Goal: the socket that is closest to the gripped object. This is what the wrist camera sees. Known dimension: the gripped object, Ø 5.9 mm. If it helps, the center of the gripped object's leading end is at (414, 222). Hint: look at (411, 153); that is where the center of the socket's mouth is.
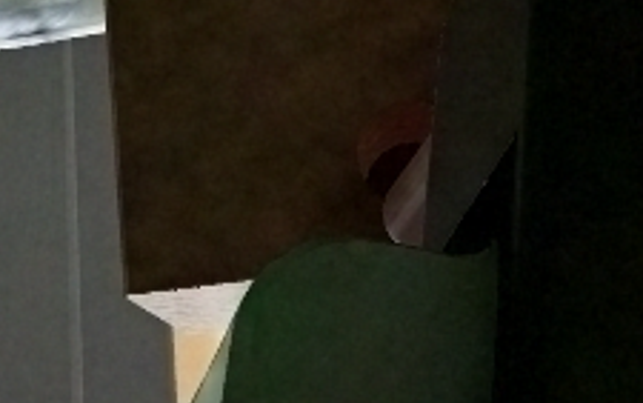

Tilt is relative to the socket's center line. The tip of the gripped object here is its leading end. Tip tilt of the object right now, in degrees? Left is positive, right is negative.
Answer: +16°
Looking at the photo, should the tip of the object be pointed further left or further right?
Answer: It should be pointed further right.
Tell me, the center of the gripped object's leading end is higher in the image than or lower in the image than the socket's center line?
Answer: Lower
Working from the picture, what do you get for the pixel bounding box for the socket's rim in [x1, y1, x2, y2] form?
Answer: [357, 99, 465, 208]
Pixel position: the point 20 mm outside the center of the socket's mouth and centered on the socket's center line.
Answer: (410, 110)
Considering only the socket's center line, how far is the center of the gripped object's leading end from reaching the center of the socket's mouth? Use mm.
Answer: Hard to tell from nearly end-on: roughly 0 to 7 mm. A side view would help.
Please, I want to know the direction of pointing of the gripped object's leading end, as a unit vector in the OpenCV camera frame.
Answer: [-0.28, 0.54, 0.79]
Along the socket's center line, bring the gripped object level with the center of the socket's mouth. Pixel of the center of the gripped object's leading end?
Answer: (414, 224)
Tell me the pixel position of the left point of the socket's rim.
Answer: (357, 153)
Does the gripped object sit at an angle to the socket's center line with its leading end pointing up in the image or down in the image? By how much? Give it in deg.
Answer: Down, 14°
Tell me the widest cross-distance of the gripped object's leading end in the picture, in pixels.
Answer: 78 px
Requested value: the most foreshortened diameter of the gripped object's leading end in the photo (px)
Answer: 69 px
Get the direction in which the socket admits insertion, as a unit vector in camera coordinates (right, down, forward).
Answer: [0.00, 0.34, 0.94]
